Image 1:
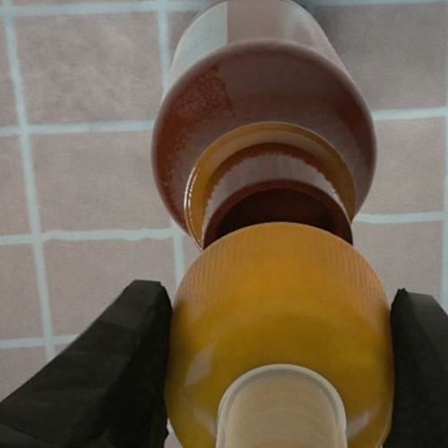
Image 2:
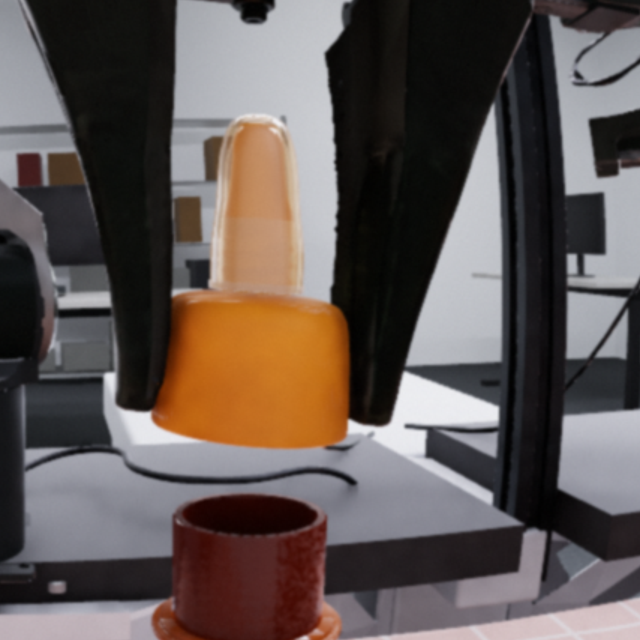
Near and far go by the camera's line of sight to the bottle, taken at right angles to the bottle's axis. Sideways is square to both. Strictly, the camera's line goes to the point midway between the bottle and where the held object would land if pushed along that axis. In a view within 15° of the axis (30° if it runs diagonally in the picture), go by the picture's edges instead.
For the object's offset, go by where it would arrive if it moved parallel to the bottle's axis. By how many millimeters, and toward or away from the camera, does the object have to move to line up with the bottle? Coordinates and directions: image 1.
5.2 mm toward the camera.

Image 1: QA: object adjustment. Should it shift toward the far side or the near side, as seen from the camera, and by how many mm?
Near side, 5.2 mm

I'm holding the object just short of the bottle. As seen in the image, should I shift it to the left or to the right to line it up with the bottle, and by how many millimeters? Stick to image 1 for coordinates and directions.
To the right, 1.0 mm

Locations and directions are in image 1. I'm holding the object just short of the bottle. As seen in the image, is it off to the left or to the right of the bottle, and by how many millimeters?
To the left, 1.0 mm

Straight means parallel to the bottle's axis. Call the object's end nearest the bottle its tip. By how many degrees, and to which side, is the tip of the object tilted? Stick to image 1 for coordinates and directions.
5° to the right

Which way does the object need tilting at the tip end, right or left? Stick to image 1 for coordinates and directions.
Left

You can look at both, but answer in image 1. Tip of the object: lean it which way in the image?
Left
